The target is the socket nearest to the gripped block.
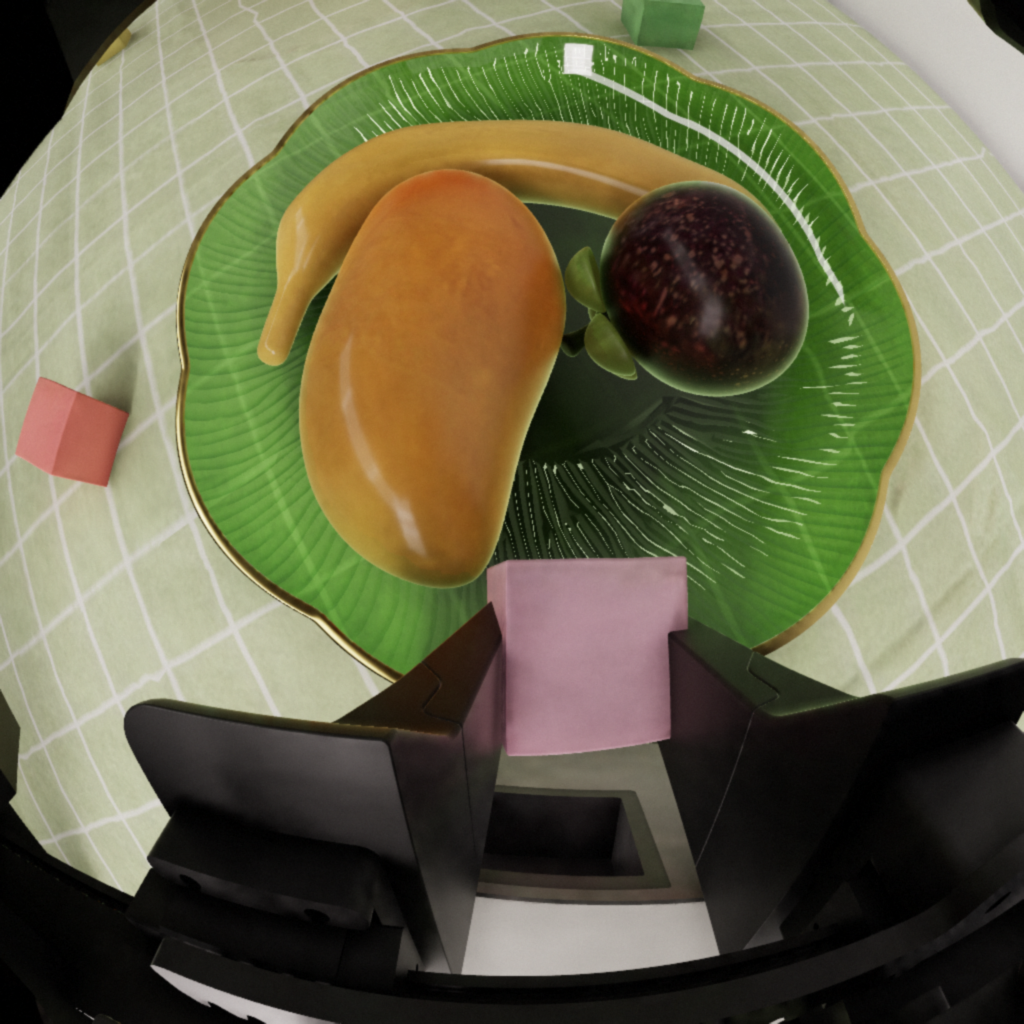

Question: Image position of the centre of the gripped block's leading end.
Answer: (576, 726)
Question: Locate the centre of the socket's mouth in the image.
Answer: (551, 829)
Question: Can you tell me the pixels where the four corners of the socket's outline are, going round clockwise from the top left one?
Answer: (480, 788), (621, 797), (645, 876), (456, 865)
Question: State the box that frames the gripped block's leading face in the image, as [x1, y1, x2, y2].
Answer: [489, 702, 687, 759]
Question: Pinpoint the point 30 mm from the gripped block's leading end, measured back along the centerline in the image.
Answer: (575, 582)
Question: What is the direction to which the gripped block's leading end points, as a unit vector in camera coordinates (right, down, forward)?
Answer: [0.02, 0.99, -0.15]
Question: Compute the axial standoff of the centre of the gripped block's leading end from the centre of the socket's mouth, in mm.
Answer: 24 mm
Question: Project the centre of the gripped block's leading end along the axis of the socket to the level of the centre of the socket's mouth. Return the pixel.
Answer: (565, 825)
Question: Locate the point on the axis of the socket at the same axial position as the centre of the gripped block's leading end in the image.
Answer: (562, 729)
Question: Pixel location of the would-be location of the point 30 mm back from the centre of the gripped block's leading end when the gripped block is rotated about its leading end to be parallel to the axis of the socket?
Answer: (589, 583)
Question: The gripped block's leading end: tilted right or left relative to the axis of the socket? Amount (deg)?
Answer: Right, 6°
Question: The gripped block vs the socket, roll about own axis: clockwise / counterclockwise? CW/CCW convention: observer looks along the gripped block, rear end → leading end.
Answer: Counterclockwise
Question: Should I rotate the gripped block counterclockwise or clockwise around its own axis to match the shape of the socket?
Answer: Clockwise
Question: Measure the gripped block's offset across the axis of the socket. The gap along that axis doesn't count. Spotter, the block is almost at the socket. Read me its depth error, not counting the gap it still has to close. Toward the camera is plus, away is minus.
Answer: -2 mm
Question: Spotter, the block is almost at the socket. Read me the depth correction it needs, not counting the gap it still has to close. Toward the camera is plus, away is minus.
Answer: +2 mm
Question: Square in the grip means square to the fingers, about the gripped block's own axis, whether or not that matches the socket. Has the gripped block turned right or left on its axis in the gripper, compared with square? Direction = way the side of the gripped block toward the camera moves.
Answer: Right
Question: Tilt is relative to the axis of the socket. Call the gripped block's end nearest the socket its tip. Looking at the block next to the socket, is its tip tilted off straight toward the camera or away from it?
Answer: Its tip is tilted off toward the camera.
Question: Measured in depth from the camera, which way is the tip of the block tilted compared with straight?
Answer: Toward the camera
